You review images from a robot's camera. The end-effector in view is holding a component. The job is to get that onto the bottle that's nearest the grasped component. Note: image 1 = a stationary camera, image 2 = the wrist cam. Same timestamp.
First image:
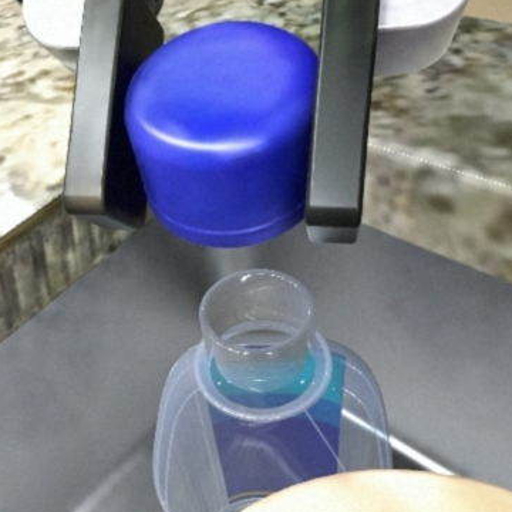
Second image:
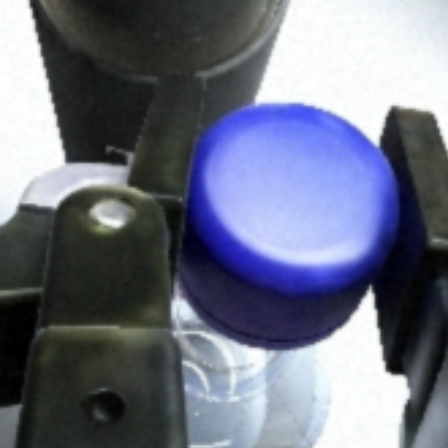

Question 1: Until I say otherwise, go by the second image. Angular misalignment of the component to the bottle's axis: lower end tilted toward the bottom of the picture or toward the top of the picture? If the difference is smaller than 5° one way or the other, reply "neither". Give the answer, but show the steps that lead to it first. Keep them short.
Lower end at (271, 253)
20 mm back along its center line: (293, 190)
If it were straight, that would be at (294, 219)
The difference has a component of 29.9 px toward the top of the picture
At about 7.14 px/mm, that's 29.9 / 7.14 = 4.2 mm
Its top leans asin(4.2 / 20) = 12° that way, so its lower end points toward the bottom of the picture
Answer: down
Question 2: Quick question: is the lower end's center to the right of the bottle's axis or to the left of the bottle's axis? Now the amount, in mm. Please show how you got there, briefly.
Lower end at (271, 253), bottle at (233, 310)
Gap along the axis ≈ 38.4 mm
Pushed straight on, it lands at (241, 298)
Its miss has a component of 7.2 px right
Scale that way ≈ 4.99 px/mm
Offset = 7.2 / 4.99 = 1.4 mm
Answer: 1.4 mm right
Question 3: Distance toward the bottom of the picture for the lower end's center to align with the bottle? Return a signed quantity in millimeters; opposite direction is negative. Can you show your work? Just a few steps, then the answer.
Lower end at (271, 253), bottle at (233, 310)
Gap along the axis ≈ 38.4 mm
Pushed straight on, it lands at (241, 298)
Its miss has a component of 12.1 px toward the top of the picture
Scale that way ≈ 5.06 px/mm
Offset = 12.1 / 5.06 = 2.4 mm
Answer: 2.4
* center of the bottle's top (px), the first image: (256, 309)
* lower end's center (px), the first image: (233, 176)
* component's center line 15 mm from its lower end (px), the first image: (224, 112)
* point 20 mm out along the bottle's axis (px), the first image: (249, 243)
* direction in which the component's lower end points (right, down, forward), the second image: [-0.11, 0.55, 0.83]
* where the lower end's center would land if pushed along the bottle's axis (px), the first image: (249, 318)
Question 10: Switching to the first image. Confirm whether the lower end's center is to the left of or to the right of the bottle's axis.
left
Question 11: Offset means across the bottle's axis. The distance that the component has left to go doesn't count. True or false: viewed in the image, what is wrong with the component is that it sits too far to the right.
False
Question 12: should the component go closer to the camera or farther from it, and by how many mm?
farther from the camera, 2.2 mm
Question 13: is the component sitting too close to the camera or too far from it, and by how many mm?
too close to the camera, 2.2 mm
